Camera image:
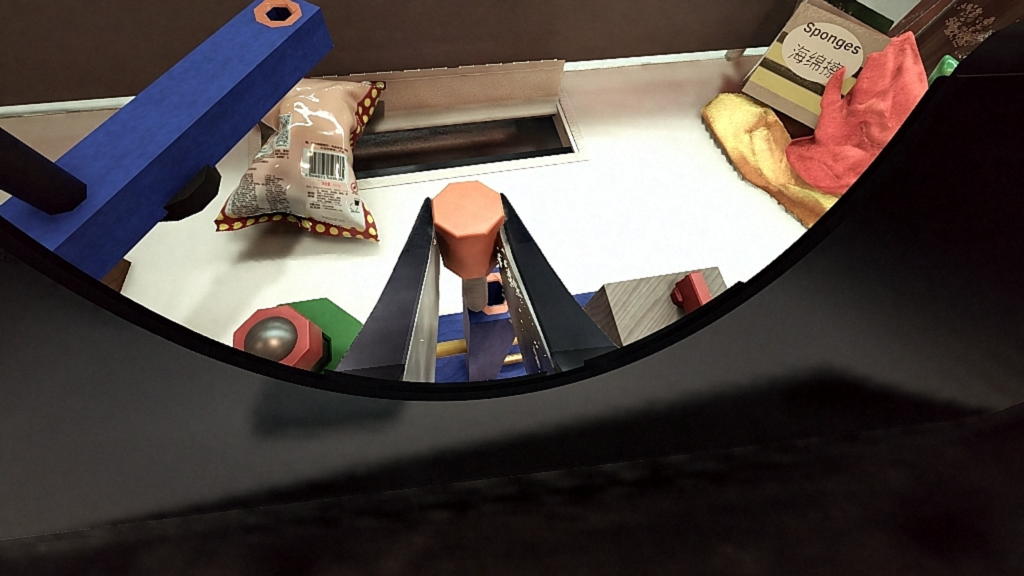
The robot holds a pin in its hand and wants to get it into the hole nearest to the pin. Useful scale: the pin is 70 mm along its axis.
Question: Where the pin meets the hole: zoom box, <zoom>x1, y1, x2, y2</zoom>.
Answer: <zoom>430, 260, 530, 360</zoom>
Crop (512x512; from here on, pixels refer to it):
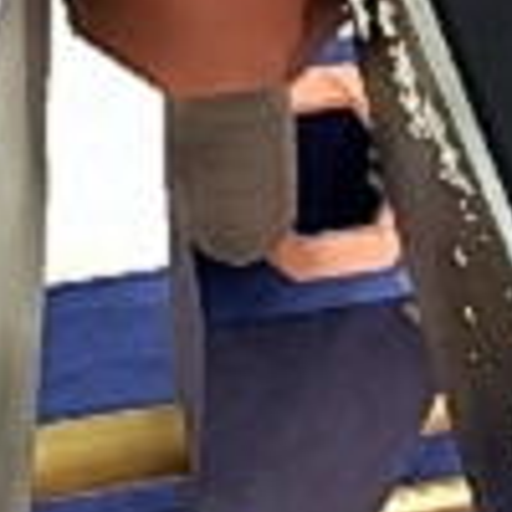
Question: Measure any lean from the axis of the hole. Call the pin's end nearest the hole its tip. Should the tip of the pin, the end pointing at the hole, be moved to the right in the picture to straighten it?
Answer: No
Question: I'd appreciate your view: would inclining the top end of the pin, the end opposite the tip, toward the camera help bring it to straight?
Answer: Yes
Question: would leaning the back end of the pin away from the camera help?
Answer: no
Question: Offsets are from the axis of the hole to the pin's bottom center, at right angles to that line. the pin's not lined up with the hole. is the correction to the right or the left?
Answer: to the right
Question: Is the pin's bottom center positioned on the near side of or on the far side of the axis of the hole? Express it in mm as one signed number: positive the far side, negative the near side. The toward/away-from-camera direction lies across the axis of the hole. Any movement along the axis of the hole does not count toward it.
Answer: -7
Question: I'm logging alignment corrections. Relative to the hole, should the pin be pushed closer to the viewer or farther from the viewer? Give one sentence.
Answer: It should be pushed farther from the viewer.
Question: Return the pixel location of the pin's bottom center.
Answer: (240, 231)
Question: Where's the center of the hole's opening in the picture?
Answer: (324, 169)
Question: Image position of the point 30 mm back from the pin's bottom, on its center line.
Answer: (224, 69)
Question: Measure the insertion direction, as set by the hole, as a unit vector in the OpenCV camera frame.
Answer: [-0.11, 0.37, 0.92]
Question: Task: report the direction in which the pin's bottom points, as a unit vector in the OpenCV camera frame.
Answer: [-0.05, 0.44, 0.90]
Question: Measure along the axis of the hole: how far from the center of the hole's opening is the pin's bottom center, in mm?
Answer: 1 mm
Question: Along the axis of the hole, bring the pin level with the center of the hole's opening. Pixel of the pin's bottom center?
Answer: (240, 233)
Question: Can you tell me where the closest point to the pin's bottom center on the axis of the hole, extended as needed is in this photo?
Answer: (324, 166)
